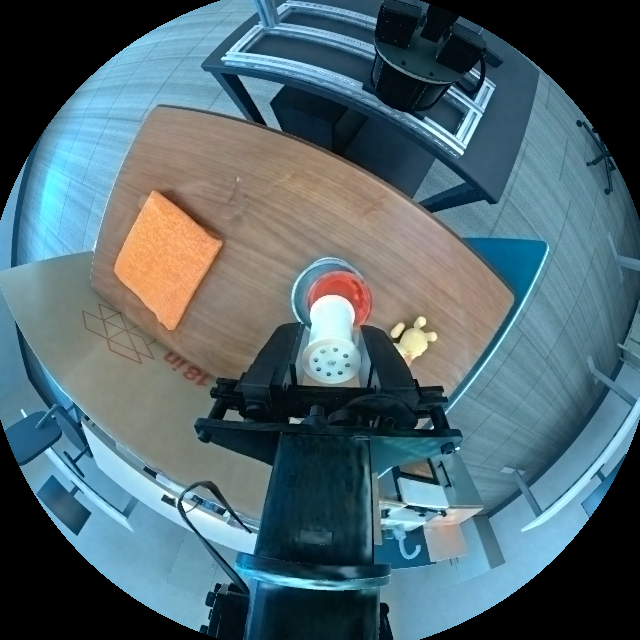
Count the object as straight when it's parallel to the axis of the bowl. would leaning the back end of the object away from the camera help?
no

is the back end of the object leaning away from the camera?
yes

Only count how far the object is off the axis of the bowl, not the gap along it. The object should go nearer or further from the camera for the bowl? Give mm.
Nearer, 3.8 mm.

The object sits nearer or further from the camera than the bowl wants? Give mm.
Further, 3.8 mm.

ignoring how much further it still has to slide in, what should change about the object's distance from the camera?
make it closer

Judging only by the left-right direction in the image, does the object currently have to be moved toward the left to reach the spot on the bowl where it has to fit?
No

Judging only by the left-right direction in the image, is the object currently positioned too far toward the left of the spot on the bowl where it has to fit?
Yes

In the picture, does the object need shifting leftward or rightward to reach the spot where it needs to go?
It needs shifting rightward.

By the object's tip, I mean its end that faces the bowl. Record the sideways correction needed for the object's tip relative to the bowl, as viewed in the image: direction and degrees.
Left, 2°

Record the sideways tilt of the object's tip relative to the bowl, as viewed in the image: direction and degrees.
Right, 2°
